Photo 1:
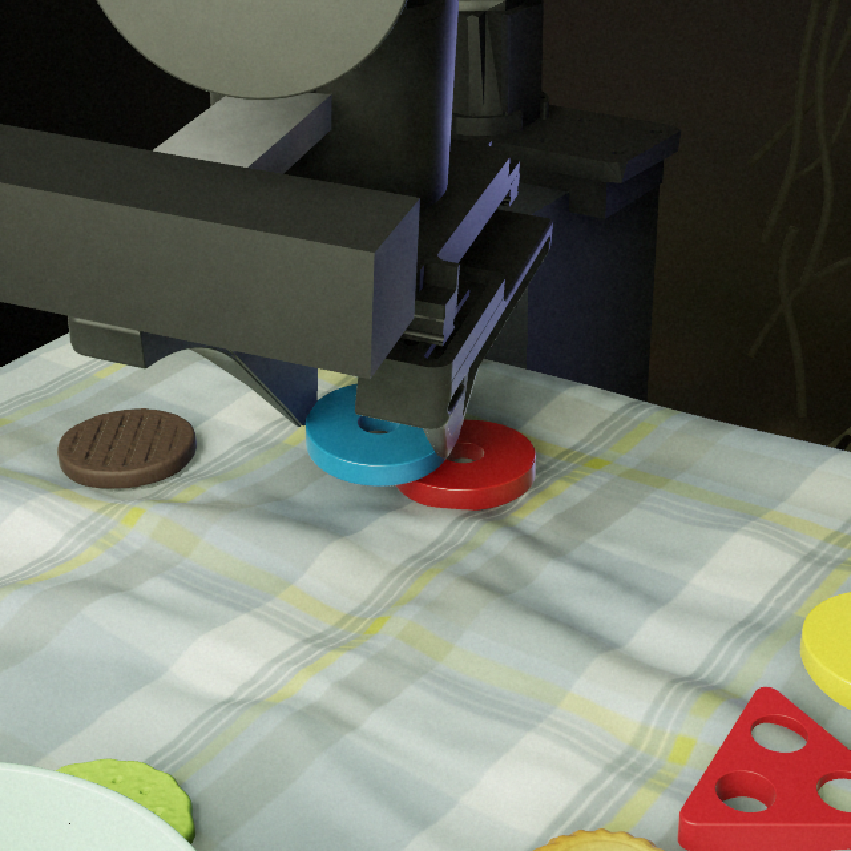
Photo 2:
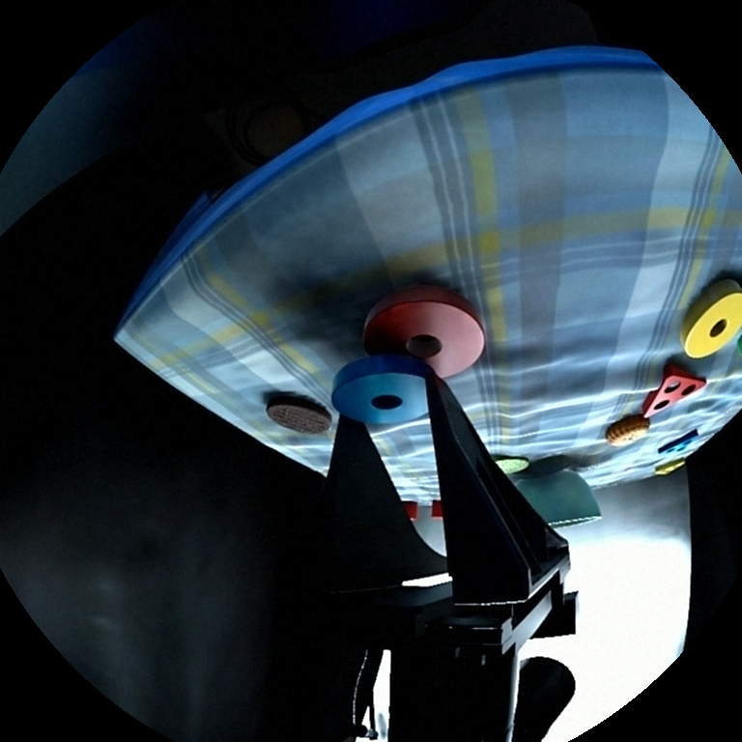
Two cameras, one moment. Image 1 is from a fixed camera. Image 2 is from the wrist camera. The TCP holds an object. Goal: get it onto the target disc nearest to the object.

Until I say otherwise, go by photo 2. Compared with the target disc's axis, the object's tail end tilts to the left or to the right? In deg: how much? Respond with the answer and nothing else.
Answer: right, 8°
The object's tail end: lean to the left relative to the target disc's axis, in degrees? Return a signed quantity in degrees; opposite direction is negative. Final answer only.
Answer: -8
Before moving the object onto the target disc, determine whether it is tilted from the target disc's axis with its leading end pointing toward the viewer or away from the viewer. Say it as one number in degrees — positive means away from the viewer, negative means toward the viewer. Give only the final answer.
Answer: -1
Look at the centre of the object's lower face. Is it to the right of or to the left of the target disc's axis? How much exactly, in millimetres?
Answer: left, 14 mm
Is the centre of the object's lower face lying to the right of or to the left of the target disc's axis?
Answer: left
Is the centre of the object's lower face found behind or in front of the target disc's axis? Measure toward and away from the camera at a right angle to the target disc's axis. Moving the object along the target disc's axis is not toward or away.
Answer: behind
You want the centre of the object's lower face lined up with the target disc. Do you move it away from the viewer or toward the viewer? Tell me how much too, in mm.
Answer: toward, 22 mm
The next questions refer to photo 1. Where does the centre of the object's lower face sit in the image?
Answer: (378, 442)
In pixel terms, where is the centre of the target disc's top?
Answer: (463, 452)
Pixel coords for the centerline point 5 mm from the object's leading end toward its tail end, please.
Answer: (378, 429)
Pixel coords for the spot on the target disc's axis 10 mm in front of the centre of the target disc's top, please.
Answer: (463, 424)
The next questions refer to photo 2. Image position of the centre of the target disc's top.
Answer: (423, 346)
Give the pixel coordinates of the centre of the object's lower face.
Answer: (385, 385)
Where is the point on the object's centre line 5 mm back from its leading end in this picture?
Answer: (385, 395)
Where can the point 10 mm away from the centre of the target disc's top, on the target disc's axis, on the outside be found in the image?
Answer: (423, 368)
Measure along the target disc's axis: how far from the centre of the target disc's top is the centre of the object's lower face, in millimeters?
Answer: 4 mm
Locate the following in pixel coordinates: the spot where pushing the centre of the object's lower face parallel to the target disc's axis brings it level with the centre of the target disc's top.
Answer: (386, 377)
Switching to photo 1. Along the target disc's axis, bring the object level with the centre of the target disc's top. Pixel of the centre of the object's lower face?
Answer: (378, 453)
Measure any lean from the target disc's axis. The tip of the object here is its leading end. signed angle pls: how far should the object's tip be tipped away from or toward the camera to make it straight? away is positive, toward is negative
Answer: -7°
